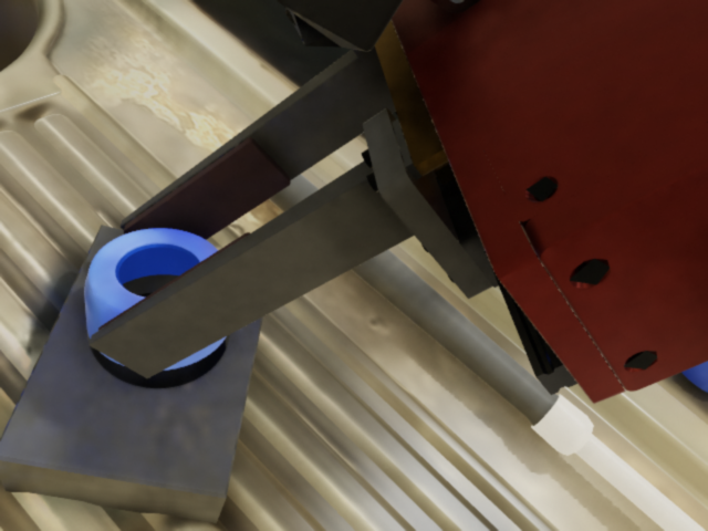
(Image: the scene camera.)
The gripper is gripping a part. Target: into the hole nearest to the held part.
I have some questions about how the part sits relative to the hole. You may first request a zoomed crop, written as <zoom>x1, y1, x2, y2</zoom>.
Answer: <zoom>70, 190, 330, 450</zoom>
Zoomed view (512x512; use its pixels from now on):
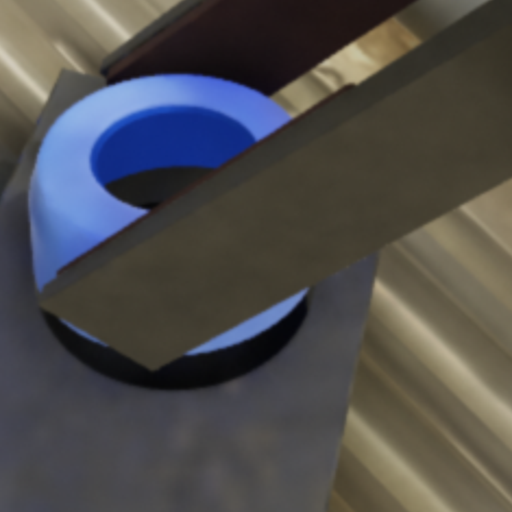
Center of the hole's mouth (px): [180, 267]
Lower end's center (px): [181, 250]
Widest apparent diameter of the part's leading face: 286 px
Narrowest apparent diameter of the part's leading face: 199 px
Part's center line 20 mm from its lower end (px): [177, 160]
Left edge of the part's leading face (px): [35, 251]
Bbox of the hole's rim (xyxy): [34, 160, 315, 389]
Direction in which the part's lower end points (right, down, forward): [-0.18, 0.74, 0.65]
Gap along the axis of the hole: 7.3 mm
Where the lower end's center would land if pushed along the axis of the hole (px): [179, 273]
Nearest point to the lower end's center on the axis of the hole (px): [182, 244]
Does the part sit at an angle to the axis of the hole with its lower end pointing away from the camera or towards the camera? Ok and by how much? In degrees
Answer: Towards, 11°
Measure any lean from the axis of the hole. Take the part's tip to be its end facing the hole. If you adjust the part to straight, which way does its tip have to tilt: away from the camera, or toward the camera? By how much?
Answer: Away from the camera, 11 degrees
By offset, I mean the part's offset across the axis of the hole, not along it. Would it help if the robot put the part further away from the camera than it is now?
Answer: Yes
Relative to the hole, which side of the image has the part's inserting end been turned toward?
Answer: Right
